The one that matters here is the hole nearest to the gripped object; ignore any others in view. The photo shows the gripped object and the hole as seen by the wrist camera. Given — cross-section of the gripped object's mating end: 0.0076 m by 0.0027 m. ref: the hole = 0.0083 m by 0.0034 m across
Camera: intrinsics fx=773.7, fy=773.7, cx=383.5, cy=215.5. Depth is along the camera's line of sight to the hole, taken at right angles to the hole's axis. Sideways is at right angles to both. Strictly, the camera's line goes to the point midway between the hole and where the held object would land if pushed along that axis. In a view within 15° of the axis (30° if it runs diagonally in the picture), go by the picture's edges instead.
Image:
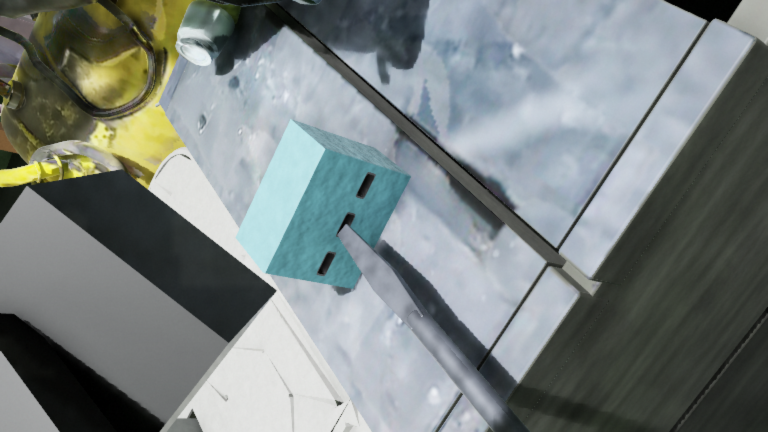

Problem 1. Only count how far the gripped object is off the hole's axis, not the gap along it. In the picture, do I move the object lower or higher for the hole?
Move it higher in the picture.
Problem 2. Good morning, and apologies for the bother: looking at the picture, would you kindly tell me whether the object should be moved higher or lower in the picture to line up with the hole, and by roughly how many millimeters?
Higher, by 1.8 mm
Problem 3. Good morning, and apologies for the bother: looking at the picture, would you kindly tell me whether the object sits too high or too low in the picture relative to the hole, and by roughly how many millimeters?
Too low, by 1.8 mm
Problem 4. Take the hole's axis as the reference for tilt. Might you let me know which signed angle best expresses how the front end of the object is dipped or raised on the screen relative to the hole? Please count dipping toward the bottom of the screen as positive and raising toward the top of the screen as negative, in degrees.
-4°
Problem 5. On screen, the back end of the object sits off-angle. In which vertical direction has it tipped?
Down
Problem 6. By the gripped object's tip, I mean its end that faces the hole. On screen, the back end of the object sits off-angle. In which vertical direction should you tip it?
Up
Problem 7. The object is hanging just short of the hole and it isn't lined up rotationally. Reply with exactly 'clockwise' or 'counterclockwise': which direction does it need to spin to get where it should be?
counterclockwise
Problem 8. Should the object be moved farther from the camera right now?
Yes
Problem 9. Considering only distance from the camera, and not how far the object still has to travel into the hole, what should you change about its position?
Move it farther from the camera
